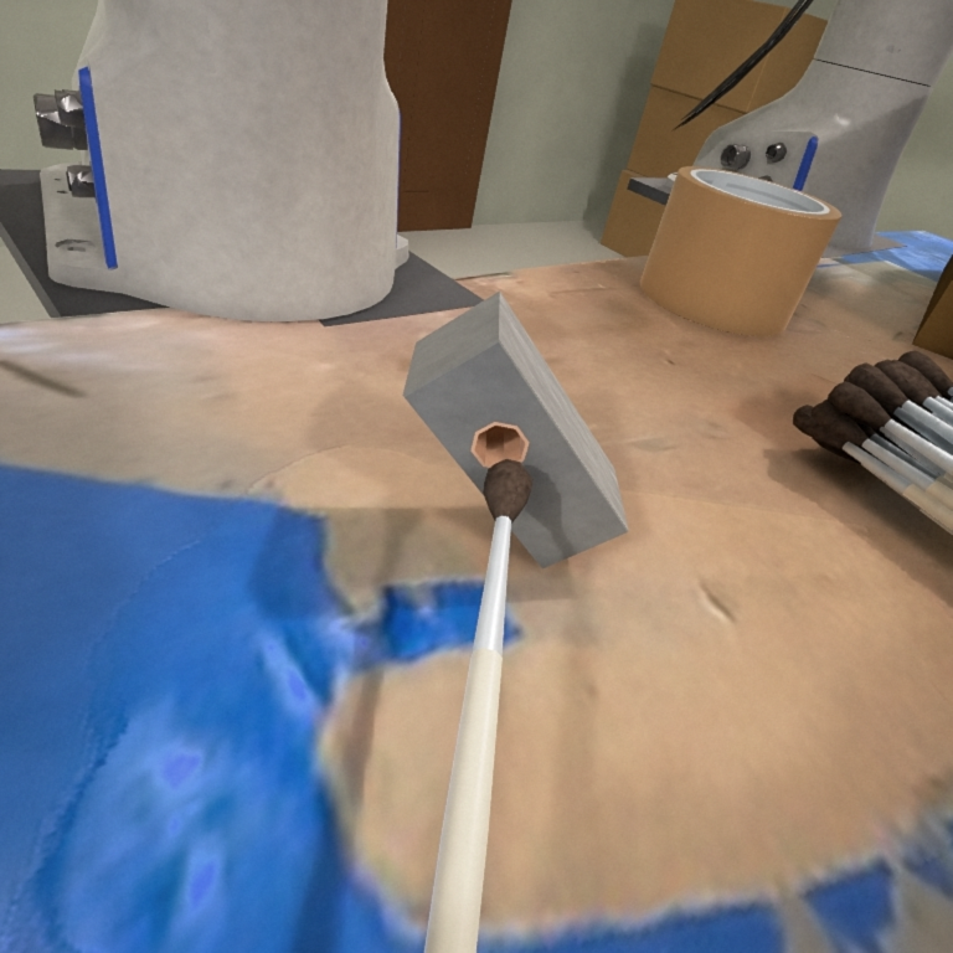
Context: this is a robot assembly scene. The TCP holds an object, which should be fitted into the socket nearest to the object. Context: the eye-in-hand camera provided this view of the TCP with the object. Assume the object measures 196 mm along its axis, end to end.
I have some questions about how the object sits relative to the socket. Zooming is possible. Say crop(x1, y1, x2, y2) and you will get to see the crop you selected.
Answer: crop(410, 390, 650, 630)
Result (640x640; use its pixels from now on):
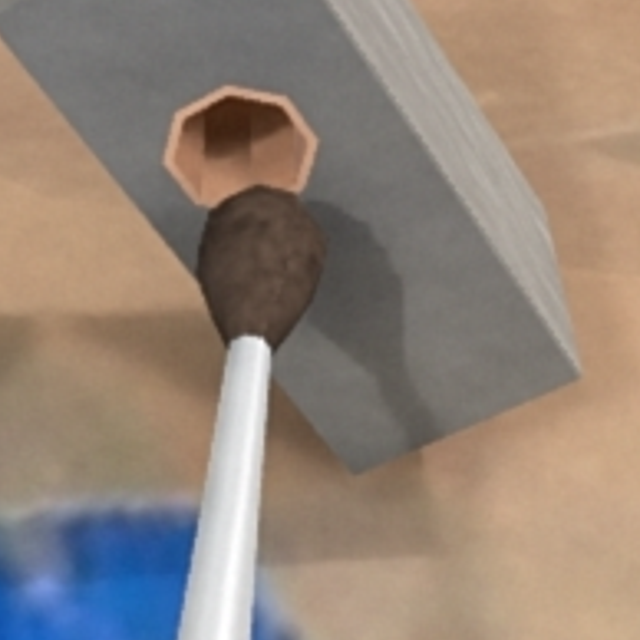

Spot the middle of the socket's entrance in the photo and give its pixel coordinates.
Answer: [240, 152]

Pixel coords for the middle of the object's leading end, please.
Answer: [266, 211]

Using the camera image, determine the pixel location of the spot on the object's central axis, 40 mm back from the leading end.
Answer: [227, 523]

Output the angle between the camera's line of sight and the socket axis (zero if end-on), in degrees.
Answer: 34 degrees

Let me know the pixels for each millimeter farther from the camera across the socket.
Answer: 8.3

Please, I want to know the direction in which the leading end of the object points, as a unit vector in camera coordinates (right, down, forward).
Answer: [0.12, -0.63, 0.76]

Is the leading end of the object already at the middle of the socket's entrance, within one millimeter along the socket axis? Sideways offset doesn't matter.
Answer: no

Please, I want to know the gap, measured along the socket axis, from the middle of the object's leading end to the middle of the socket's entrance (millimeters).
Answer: 8 mm

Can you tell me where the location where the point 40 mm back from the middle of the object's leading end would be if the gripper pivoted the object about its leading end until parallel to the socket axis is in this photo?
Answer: [269, 505]

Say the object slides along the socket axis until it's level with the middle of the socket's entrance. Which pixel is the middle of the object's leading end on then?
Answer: [266, 166]

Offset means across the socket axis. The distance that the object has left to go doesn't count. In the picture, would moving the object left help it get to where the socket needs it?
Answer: Yes

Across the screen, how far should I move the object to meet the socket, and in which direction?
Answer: 3 mm to the left

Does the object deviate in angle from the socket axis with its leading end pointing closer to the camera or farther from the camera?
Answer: closer

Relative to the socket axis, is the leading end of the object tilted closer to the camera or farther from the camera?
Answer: closer

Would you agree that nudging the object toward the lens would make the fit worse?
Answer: No

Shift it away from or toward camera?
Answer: Toward

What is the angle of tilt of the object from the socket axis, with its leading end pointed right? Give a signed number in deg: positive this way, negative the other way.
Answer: 5

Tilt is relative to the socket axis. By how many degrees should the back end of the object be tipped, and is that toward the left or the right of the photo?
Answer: 5°, toward the right.
